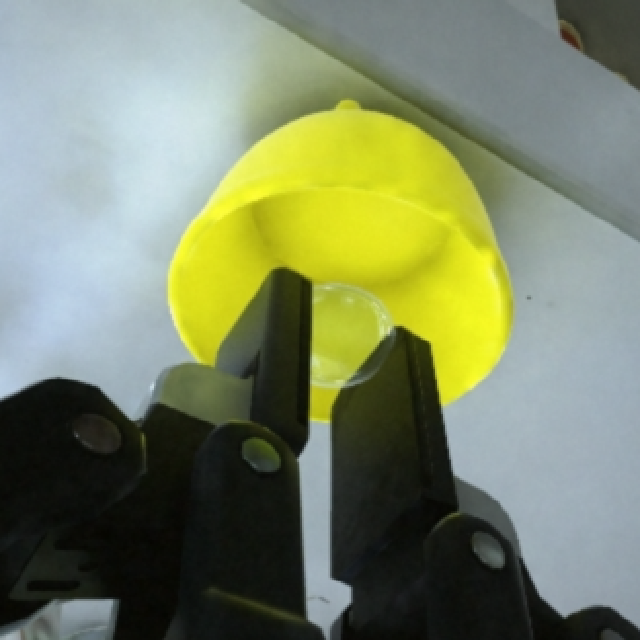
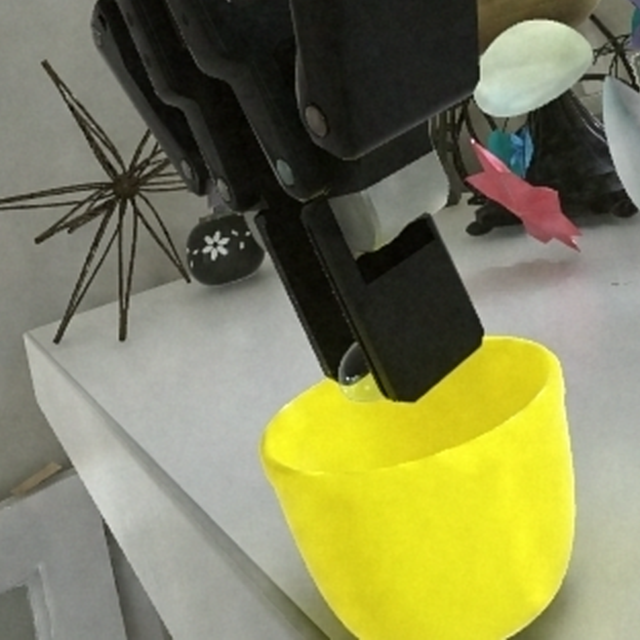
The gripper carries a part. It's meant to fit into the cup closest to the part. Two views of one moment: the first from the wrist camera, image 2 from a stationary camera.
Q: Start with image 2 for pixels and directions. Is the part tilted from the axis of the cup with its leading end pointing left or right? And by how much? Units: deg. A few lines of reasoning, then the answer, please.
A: Leading end at [392, 376]
10 mm back along its center line: [369, 327]
If it were straight, that would be at [378, 323]
The difference has a component of 9.3 px left
At about 5.27 px/mm, that's 9.3 / 5.27 = 1.8 mm
Its back end leans asin(1.8 / 10) = 10° that way, so its leading end points right
=> 10° right
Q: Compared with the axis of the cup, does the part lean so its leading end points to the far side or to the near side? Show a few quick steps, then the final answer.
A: If it were straight, the part would be seen about 73° from end-on
It's seen about 68° from end-on
Its back end leans 73 - 68 = 5° to the near side, so its leading end points to the far side
=> Far side
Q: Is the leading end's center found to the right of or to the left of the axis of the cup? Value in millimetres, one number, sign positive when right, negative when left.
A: -2.0
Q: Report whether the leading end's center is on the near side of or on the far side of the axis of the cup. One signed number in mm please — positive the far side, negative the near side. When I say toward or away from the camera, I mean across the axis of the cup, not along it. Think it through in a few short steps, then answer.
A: Image 2: leading end at [392, 376], cup at [407, 394]
Image 1: leading end at [333, 326], cup at [335, 320]
Let g be the gap along the axis, d the offset away from image 2's camera, and s the offset to the right in image 2
s ≈ -2.0 mm
In image 2 it looks 3.6 mm out along the axis: 0.95 g + 0.32 d = 3.6
In image 1 it looks -0.1 mm across the axis (right is positive): 0.58 d - 0.81 s = -0.1
Solving: g = 4.8 mm, d = -3.0 mm
=> -3.0
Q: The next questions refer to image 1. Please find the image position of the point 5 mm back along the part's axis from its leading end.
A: [334, 345]
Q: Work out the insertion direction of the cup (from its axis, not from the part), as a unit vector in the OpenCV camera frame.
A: [0.14, -0.73, 0.67]
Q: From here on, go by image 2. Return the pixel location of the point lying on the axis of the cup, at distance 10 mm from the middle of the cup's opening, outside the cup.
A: [393, 341]
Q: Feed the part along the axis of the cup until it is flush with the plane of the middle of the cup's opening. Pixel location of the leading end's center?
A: [399, 402]
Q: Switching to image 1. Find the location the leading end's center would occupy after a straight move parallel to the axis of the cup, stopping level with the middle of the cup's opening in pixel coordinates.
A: [336, 306]
